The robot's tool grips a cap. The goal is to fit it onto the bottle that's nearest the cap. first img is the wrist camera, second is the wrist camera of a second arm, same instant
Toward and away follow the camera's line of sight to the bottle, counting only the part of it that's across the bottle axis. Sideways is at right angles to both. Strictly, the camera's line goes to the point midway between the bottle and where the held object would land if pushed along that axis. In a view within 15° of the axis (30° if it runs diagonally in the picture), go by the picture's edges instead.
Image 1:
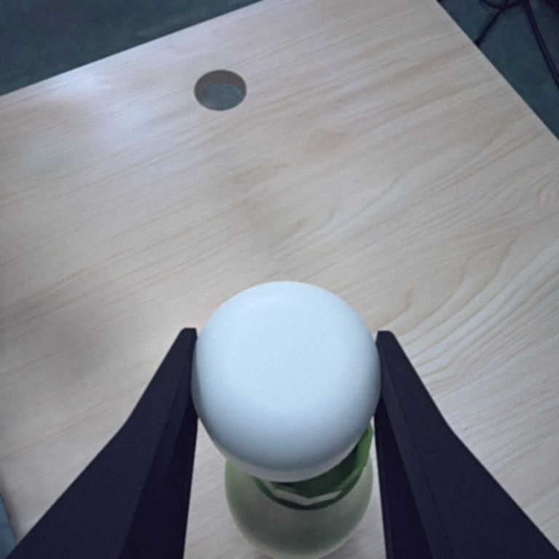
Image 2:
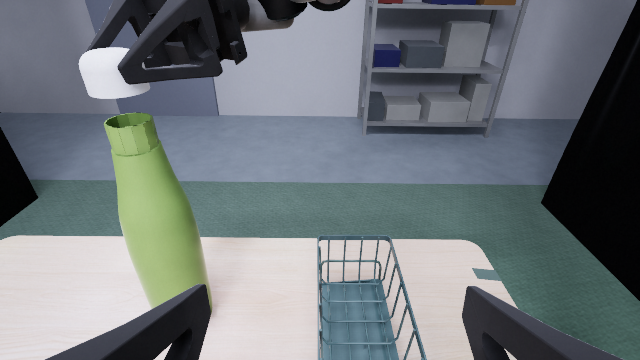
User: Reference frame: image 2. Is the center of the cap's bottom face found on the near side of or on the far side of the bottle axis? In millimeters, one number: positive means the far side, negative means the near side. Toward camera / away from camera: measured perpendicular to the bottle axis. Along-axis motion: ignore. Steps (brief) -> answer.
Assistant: Lower end at (120, 90), bottle at (128, 119)
Gap along the axis ≈ 27.1 mm
Pushed straight on, it lands at (130, 122)
Its miss has a component of 3.4 px to the near side
Scale that way ≈ 0.38 px/mm
Offset = 3.4 / 0.38 = 8.9 mm
=> -8.9
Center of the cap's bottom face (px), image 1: (284, 393)
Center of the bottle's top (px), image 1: (309, 430)
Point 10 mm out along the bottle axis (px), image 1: (311, 423)
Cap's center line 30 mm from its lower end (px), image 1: (287, 357)
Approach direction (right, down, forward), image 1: [-0.01, 0.42, 0.91]
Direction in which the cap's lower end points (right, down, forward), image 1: [-0.01, 0.42, 0.91]
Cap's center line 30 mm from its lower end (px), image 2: (108, 50)
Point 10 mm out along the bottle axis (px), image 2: (125, 108)
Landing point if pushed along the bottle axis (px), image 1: (282, 415)
